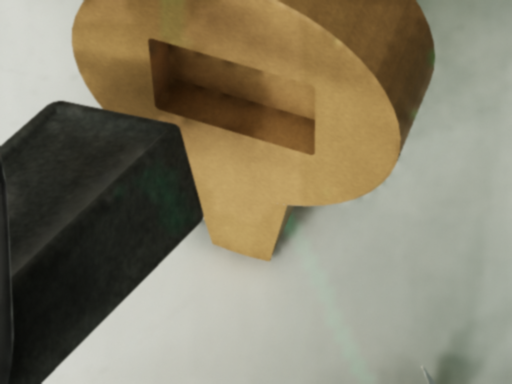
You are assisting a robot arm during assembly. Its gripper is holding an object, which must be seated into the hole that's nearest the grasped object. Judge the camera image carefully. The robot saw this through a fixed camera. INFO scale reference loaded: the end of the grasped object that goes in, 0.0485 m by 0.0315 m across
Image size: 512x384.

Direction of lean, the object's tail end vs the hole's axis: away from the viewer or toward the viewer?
toward

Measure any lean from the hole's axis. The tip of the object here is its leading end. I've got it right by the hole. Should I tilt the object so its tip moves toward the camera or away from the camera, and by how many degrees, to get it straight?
Tip toward the camera, 7.5°

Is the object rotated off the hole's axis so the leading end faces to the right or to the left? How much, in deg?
right, 15.7°

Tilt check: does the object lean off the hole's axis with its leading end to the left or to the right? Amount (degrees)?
right, 15.7°

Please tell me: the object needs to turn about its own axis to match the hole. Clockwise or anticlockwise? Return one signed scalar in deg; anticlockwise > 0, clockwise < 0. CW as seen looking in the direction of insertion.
-19.2

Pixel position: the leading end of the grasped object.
(131, 155)

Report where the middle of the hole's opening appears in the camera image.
(232, 97)

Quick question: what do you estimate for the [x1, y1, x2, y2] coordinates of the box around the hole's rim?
[147, 37, 315, 156]

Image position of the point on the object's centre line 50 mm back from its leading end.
(22, 257)

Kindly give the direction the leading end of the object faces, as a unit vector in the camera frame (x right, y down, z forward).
[0.55, -0.56, 0.62]

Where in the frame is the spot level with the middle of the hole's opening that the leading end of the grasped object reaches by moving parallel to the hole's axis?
(172, 74)
